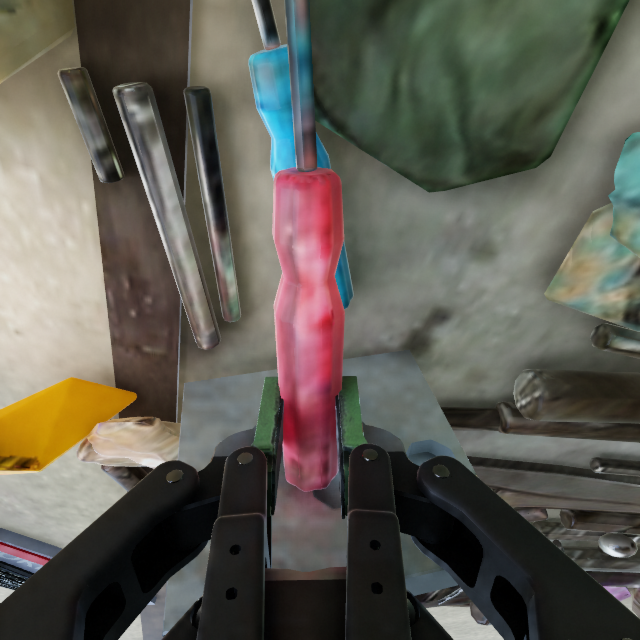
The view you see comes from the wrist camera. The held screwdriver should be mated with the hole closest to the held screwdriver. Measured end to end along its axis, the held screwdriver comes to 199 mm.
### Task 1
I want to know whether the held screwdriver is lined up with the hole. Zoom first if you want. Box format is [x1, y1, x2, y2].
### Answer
[200, 290, 430, 520]
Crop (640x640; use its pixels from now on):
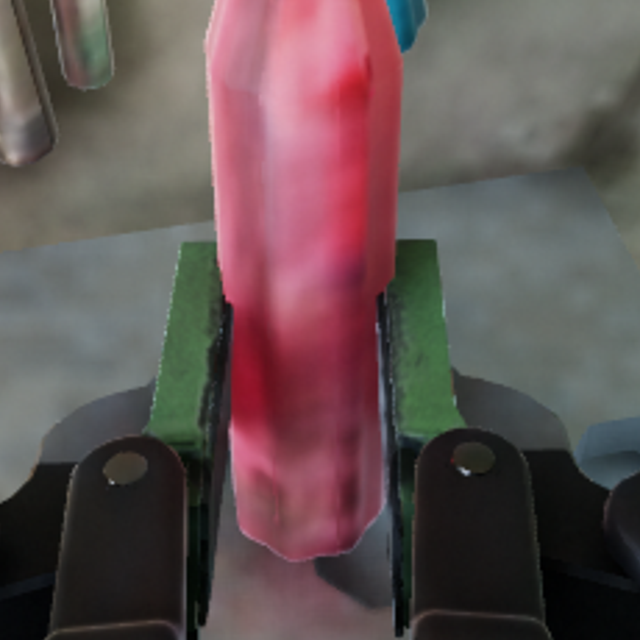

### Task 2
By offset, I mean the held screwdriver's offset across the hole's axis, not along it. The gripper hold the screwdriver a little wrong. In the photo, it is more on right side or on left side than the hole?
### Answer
Left side

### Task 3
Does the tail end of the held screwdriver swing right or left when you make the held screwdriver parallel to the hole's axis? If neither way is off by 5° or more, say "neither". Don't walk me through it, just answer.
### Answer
neither

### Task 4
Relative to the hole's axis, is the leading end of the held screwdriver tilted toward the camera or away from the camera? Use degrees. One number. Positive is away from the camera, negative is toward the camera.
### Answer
-8

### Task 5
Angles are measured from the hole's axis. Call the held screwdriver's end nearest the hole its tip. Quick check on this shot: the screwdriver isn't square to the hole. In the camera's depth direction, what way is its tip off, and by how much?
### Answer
Toward the camera, 8°

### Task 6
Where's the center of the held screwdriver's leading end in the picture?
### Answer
(308, 504)

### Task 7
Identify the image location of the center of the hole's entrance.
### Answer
(383, 531)

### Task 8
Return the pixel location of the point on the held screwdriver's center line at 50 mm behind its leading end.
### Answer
(302, 252)

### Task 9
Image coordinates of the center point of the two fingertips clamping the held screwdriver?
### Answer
(306, 306)

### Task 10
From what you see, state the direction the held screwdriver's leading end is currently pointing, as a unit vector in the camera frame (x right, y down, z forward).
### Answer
[0.01, 0.86, 0.51]

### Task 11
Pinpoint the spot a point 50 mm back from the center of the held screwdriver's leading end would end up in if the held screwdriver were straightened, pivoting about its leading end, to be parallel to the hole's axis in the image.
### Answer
(298, 292)

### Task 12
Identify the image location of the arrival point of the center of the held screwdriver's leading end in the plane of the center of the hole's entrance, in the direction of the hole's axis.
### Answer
(310, 530)
